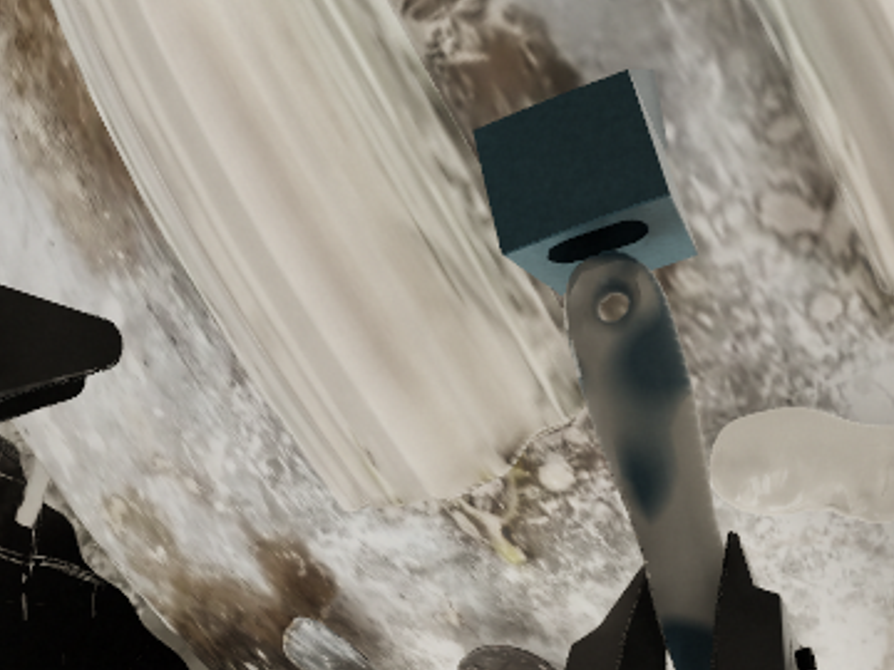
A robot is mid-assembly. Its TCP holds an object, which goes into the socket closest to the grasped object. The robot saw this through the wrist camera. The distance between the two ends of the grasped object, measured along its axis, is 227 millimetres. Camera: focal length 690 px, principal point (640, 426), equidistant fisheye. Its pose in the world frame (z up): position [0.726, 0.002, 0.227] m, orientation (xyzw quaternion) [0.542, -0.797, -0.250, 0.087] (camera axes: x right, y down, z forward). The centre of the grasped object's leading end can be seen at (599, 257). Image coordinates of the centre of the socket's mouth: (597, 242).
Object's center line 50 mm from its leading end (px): (657, 449)
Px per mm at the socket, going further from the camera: 1.4
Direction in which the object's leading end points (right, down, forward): [-0.28, -0.94, 0.18]
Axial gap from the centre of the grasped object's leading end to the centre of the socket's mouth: 3 mm
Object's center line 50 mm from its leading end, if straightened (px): (655, 451)
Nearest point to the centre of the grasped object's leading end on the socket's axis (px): (601, 253)
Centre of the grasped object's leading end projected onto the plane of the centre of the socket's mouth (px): (596, 246)
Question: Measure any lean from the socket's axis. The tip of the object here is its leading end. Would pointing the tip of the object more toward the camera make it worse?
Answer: No
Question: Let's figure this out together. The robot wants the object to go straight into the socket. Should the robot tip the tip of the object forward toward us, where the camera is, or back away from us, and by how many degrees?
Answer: Forward toward us, 5 degrees.
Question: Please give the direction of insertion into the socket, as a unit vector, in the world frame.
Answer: [0.86, 0.00, -0.52]
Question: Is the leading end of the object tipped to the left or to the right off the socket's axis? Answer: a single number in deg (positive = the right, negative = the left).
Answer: -1
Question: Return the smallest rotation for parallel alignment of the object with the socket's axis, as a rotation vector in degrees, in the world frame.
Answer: [-1, -5, -2]
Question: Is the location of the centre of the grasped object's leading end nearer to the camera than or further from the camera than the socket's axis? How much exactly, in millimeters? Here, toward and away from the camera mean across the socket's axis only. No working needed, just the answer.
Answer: Further, 2 mm
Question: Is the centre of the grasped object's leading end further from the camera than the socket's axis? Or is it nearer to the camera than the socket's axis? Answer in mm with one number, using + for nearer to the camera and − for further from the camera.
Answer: -2
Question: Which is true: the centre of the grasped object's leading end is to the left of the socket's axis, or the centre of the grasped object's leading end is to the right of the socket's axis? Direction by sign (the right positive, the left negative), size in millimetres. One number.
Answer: -1
